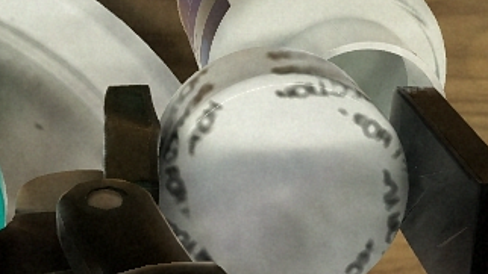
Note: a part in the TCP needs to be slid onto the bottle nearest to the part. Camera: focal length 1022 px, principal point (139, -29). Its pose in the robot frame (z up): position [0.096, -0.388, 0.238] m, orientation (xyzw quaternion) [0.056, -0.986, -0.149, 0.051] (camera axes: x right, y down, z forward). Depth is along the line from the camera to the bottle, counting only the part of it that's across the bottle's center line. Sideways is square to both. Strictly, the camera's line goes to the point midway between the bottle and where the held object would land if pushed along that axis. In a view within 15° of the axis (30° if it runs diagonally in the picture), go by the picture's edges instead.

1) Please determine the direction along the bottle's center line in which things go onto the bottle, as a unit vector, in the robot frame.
[0.00, 0.00, -1.00]
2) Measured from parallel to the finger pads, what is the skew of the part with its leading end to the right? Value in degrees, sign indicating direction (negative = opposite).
0
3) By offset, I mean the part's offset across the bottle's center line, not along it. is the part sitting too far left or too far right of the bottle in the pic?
too far left
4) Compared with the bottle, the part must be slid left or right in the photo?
Right
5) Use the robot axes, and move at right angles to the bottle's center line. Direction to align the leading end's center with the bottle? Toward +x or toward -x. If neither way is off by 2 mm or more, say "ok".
-x
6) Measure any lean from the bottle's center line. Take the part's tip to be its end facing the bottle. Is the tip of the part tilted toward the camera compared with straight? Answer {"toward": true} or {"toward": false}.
{"toward": false}
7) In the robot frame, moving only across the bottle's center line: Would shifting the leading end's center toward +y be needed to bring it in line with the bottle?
no
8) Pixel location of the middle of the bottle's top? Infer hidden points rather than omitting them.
(361, 125)
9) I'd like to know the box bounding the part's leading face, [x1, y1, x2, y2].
[152, 44, 374, 252]
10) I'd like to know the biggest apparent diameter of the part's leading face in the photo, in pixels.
225 px
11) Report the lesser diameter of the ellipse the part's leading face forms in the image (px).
205 px
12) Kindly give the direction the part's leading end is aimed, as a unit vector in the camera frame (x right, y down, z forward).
[-0.06, -0.22, 0.97]
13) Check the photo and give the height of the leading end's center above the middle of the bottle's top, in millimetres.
3 mm
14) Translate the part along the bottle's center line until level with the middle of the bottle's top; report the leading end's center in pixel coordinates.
(260, 142)
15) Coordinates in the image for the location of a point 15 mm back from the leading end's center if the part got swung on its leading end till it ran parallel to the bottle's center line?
(283, 196)
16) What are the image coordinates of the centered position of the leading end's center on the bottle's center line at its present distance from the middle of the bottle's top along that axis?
(366, 133)
